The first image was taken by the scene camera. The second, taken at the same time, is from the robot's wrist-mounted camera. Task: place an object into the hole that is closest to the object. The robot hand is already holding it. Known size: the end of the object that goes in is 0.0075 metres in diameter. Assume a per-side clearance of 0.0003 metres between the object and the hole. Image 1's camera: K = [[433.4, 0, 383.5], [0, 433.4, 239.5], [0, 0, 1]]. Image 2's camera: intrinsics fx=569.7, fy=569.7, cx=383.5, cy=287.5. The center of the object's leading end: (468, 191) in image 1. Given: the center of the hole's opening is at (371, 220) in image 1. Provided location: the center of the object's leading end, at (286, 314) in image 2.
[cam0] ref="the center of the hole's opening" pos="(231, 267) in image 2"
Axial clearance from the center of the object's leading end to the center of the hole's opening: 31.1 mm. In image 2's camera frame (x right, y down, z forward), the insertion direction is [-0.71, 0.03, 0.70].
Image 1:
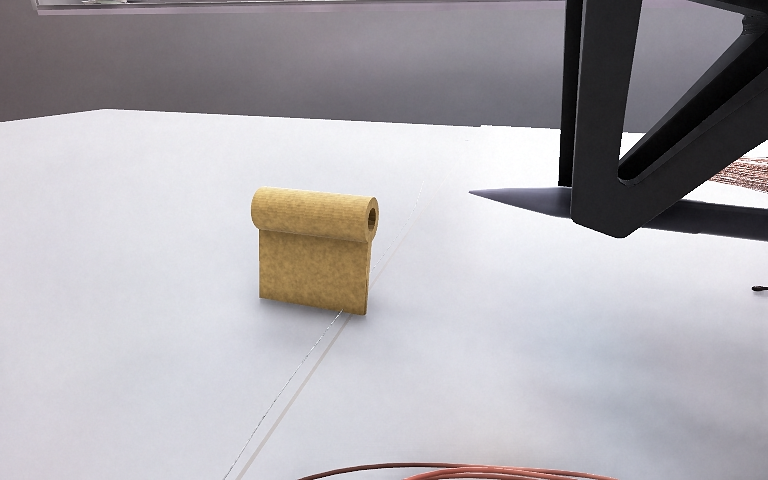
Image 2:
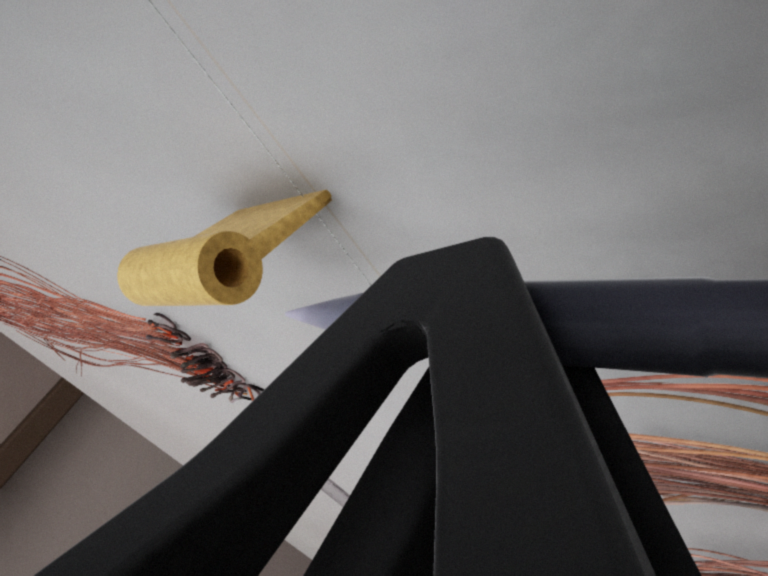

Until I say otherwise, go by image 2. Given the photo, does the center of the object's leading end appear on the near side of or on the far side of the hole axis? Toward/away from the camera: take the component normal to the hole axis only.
Near side
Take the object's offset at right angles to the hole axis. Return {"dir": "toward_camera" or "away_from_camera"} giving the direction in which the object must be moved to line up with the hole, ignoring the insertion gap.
{"dir": "away_from_camera"}
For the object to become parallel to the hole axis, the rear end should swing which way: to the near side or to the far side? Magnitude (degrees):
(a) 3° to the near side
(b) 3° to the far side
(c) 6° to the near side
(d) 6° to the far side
a
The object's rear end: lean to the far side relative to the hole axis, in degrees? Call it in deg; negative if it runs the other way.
3
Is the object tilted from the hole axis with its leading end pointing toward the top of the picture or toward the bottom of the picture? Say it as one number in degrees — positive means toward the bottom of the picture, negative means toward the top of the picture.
-1
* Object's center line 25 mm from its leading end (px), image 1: (555, 201)
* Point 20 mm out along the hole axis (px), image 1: (430, 226)
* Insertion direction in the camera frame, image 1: [-0.96, -0.12, 0.27]
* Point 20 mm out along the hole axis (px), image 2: (288, 262)
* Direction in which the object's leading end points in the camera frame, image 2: [-0.74, 0.01, 0.67]
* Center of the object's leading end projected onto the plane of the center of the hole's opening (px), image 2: (193, 313)
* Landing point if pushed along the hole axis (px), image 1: (371, 183)
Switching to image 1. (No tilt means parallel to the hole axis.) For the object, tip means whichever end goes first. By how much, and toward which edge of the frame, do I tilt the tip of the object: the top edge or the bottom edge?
2° toward the bottom edge
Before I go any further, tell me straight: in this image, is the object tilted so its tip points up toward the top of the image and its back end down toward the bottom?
Yes
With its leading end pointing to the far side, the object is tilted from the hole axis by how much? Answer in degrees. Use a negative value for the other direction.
2
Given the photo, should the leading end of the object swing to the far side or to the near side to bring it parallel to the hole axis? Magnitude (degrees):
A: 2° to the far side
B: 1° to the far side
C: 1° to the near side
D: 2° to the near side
D
